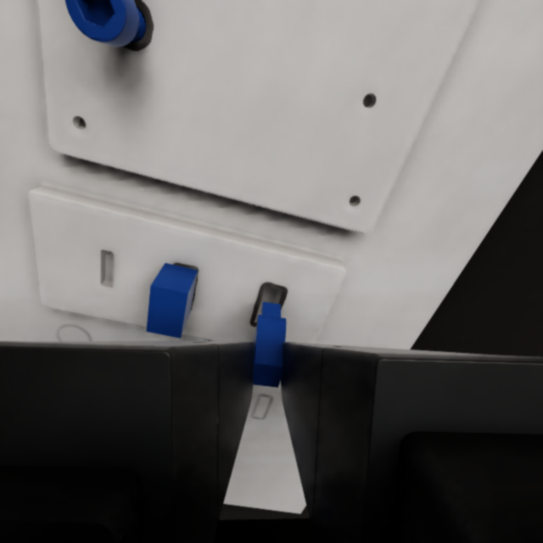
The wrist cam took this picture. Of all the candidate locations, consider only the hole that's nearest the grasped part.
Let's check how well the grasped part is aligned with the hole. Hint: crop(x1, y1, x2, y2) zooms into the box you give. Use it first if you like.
crop(200, 270, 330, 400)
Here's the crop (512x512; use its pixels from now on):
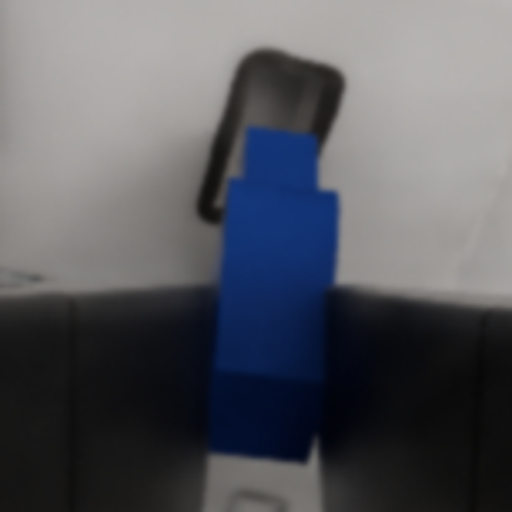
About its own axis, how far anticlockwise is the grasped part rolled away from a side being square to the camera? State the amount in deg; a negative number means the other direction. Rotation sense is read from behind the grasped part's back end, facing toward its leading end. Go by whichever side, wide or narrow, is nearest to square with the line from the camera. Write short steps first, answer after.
Across its leading end, its midline runs from (232, 200) to (299, 209)
Square to the camera, that would run from (232, 204) to (300, 205)
So it's rolled about 8° clockwise
=> -8
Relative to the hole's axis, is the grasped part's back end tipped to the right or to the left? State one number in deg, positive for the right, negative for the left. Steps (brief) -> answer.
Leading end at (266, 204)
20 mm back along its center line: (263, 357)
If it were straight, that would be at (264, 354)
The difference has a component of 1.1 px to the left
At about 11.77 px/mm, that's 1.1 / 11.77 = 0.1 mm
Its back end leans asin(0.1 / 20) = 0° that way
=> 0
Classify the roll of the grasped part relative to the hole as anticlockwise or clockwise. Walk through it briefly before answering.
Across its leading end, its midline runs from (232, 200) to (299, 209)
Matched to the hole, that would run from (233, 197) to (299, 211)
So it's rolled about 6° anticlockwise
=> anticlockwise
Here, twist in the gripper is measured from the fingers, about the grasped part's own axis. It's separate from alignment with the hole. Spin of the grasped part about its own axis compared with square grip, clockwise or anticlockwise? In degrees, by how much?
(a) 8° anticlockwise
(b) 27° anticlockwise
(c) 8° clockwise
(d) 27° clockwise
c
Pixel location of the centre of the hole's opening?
(268, 147)
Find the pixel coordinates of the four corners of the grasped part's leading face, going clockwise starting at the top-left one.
(246, 125), (316, 135), (284, 277), (219, 269)
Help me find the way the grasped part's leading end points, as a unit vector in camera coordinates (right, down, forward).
[0.00, -0.51, 0.86]
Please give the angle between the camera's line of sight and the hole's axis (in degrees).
36°
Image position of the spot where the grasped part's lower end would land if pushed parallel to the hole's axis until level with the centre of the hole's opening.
(266, 152)
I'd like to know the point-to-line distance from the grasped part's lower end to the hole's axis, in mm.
0.6 mm
